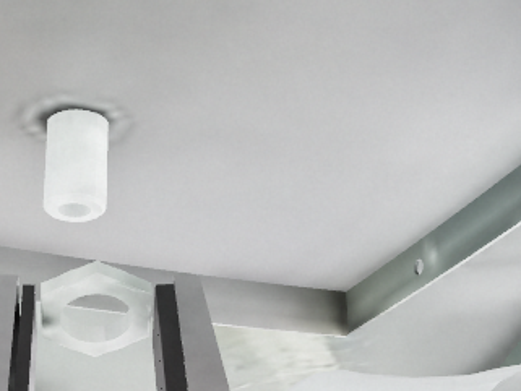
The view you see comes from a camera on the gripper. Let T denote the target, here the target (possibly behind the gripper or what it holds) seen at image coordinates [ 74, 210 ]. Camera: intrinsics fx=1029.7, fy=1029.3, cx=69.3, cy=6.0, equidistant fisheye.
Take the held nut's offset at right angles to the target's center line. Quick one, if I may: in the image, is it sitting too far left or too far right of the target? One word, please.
right

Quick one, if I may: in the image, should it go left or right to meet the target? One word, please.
left

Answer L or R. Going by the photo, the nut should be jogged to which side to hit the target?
L

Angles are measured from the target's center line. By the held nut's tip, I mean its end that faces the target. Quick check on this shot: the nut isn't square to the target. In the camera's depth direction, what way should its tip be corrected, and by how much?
Toward the camera, 24°

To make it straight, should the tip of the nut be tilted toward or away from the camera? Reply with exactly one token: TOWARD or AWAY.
TOWARD

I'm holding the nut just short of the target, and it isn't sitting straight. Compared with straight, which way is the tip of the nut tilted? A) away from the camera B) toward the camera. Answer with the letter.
A

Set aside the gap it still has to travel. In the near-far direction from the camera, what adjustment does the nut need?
Move it farther from the camera.

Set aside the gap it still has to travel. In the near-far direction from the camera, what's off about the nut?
It's too near the camera.

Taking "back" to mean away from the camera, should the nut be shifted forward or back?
back

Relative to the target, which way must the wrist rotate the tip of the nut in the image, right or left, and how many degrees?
Right, 2 degrees

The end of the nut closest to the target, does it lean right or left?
It leans left.

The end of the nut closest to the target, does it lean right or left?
It leans left.
